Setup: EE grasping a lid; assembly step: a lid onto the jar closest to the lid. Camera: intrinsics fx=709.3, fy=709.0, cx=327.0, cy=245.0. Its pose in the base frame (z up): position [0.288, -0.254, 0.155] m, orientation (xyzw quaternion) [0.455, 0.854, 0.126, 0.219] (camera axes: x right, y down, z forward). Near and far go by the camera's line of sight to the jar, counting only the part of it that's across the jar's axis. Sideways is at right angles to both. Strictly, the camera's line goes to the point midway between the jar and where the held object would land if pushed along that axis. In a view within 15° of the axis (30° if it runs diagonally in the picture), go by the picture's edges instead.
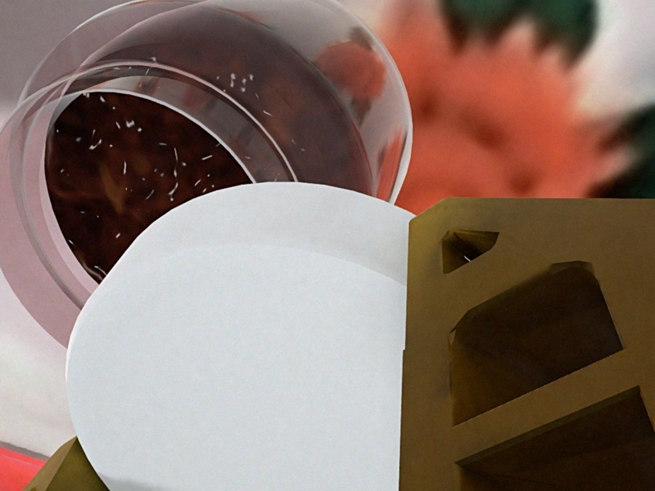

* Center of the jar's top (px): (128, 248)
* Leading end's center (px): (308, 382)
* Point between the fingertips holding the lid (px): (265, 351)
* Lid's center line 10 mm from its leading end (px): (290, 438)
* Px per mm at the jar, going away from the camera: 5.3
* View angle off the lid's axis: 43°
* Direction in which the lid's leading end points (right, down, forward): [0.19, -0.50, 0.85]
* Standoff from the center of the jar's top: 12.9 mm
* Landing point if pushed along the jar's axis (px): (334, 329)

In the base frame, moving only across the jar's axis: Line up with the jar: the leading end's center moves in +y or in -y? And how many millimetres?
32.1 mm -y

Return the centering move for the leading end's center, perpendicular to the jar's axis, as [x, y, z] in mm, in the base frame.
[8.3, -32.1, 0.0]

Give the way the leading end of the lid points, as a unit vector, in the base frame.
[-0.04, -0.10, -0.99]

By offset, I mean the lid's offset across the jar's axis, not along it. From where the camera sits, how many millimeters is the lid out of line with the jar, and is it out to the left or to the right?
31.0 mm, to the right

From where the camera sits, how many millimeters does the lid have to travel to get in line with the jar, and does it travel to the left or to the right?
31.0 mm, to the left

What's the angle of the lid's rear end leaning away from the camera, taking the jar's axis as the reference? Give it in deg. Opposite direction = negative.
2

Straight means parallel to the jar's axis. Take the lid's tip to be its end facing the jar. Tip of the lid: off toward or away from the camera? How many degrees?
Toward, 2°
